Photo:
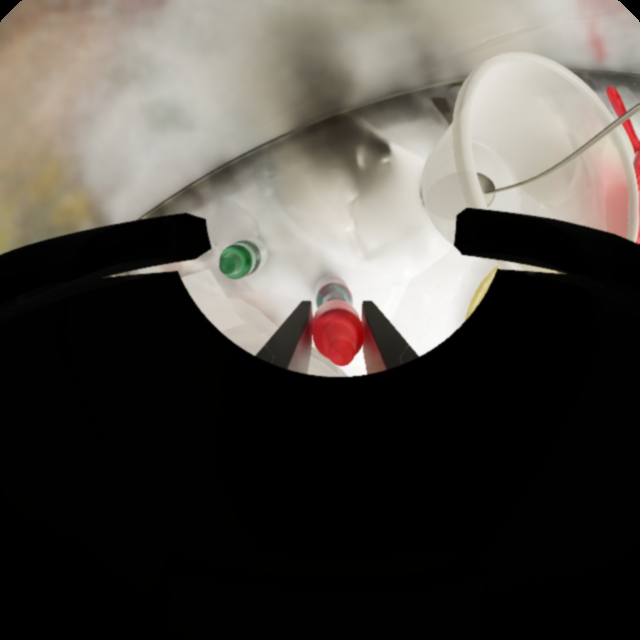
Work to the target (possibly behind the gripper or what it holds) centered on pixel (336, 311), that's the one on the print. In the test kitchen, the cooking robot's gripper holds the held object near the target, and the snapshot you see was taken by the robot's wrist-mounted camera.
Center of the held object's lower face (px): (336, 323)
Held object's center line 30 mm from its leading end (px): (337, 349)
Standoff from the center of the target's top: 39.0 mm
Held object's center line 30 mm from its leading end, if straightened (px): (339, 351)
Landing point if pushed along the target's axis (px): (334, 302)
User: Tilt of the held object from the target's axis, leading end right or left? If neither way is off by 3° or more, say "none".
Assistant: none
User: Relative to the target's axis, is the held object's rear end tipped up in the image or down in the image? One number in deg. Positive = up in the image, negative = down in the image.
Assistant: 1
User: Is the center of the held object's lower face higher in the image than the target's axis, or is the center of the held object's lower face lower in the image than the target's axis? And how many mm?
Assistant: Higher, 5.1 mm
